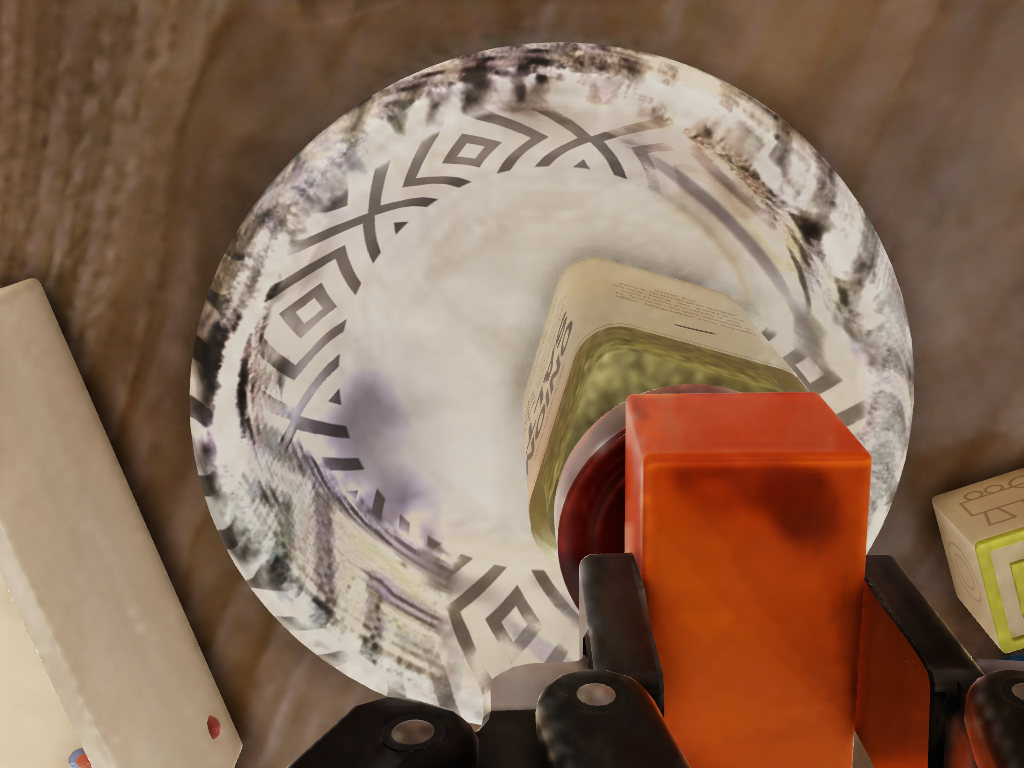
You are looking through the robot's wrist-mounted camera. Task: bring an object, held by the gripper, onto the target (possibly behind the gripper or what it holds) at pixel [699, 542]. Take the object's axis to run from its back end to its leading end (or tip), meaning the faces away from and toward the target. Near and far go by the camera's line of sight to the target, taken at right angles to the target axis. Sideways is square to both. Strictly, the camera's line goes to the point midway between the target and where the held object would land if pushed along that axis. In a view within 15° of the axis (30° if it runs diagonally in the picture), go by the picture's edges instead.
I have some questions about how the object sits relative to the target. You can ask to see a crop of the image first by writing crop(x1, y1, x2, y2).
crop(444, 188, 1024, 768)
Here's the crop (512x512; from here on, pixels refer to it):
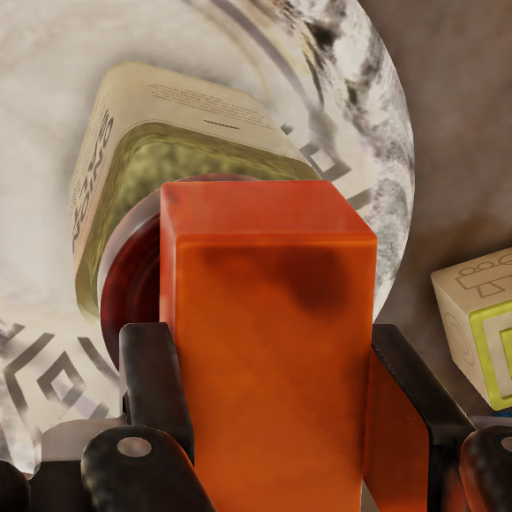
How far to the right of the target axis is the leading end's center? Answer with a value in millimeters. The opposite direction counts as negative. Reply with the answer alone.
0.6
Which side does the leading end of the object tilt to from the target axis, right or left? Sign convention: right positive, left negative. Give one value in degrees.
0
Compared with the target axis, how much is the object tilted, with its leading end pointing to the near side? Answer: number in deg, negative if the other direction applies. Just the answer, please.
0
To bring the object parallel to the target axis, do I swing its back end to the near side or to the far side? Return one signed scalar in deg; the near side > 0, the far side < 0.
0
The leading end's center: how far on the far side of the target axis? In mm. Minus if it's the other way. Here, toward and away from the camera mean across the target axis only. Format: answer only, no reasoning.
5.9
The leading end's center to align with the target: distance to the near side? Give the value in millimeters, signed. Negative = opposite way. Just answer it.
5.9
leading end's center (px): [240, 343]
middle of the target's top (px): [225, 312]
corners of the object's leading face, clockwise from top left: [160, 180], [331, 178], [315, 494], [157, 495]
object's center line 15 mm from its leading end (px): [254, 383]
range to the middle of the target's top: 19.0 cm
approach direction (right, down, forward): [0.00, -0.27, 0.96]
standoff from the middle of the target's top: 1.3 mm
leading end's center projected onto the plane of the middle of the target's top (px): [239, 340]
